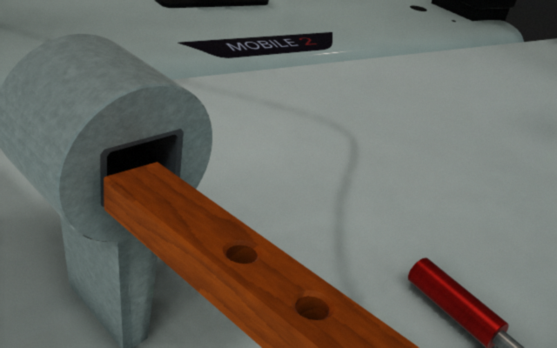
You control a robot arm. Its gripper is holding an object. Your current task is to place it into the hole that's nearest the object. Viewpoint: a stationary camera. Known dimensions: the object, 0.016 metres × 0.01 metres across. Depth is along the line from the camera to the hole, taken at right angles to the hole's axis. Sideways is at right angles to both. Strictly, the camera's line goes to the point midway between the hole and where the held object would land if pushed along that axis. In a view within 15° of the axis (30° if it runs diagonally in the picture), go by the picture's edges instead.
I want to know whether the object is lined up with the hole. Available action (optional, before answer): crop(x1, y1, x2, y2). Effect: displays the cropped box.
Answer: crop(20, 38, 330, 348)
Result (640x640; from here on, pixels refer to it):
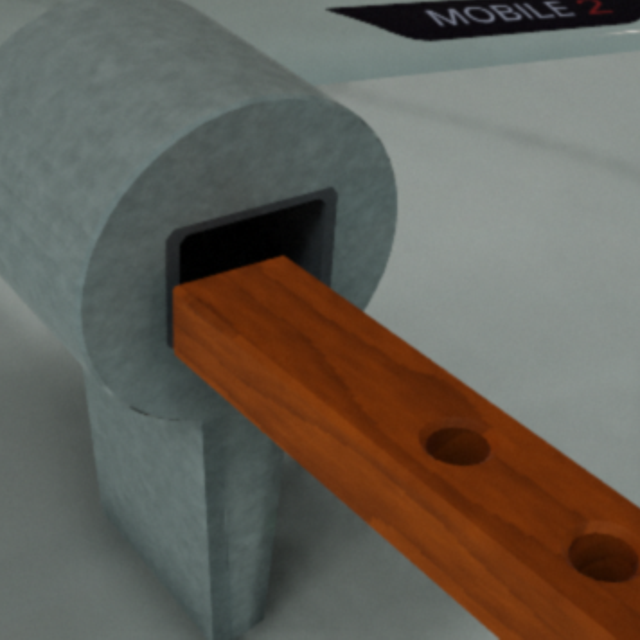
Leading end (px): (229, 302)
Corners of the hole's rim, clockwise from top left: (179, 237), (326, 196), (319, 292), (179, 340)
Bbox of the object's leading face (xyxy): [169, 251, 285, 356]
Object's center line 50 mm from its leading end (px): (507, 521)
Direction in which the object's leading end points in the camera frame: [-0.70, -0.42, 0.58]
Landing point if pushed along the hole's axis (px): (213, 288)

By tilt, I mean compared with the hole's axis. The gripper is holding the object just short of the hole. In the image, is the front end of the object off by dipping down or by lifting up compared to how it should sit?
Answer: down

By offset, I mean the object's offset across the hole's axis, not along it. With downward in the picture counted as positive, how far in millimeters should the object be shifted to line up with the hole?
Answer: -5 mm

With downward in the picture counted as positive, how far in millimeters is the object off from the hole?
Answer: +5 mm

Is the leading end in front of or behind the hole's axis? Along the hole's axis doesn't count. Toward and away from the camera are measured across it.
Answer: In front

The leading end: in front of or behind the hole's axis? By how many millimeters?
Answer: In front, 3 mm

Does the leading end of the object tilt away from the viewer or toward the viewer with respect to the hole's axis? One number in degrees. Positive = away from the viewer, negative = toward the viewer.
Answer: 2.4

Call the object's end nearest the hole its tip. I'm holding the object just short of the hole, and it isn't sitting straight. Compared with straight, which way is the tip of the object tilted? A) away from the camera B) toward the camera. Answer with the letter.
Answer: A
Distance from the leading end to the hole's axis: 6 mm
